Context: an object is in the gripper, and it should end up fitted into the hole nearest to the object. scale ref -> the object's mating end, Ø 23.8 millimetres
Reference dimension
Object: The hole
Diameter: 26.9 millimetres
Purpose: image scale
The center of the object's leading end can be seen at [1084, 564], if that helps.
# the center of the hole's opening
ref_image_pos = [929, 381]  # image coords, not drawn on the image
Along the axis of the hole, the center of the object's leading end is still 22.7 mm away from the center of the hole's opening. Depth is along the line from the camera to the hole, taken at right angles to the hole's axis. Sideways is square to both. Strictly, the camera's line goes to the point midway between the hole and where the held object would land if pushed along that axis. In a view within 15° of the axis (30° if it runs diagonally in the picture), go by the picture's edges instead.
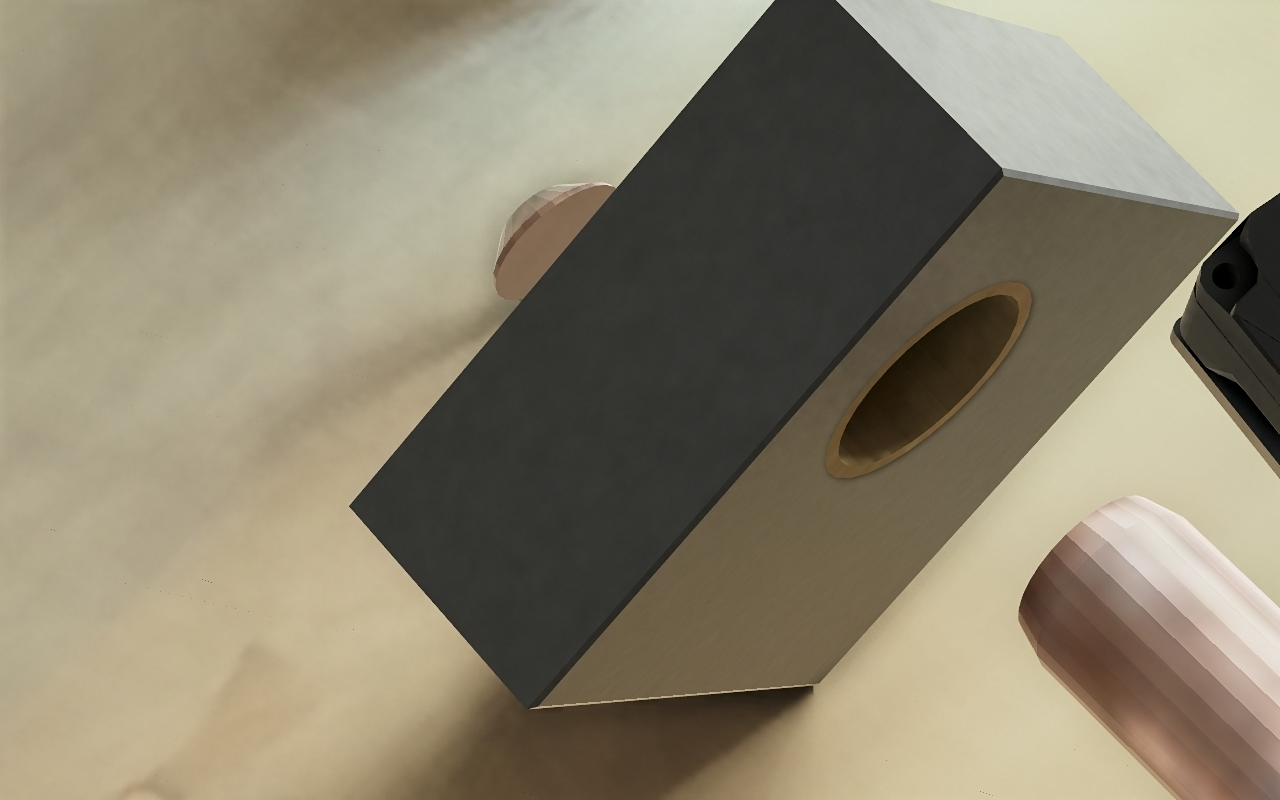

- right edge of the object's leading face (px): [1150, 497]
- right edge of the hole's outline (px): [1017, 297]
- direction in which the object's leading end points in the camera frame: [-0.62, -0.62, 0.49]
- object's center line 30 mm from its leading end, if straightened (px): [1264, 753]
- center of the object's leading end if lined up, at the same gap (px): [1064, 523]
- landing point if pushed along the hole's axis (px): [953, 427]

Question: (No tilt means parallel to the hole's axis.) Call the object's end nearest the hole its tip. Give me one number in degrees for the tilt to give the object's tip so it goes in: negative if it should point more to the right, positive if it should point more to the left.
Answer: -3°

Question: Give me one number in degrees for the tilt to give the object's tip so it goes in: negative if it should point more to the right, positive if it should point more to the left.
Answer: -3°

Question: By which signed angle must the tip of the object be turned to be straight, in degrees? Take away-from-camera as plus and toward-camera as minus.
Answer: -9°

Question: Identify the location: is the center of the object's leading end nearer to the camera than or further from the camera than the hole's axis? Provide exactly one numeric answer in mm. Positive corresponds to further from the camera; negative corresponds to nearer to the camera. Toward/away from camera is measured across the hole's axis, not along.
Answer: 19.2

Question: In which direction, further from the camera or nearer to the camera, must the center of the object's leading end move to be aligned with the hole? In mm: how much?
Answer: nearer, 19.2 mm
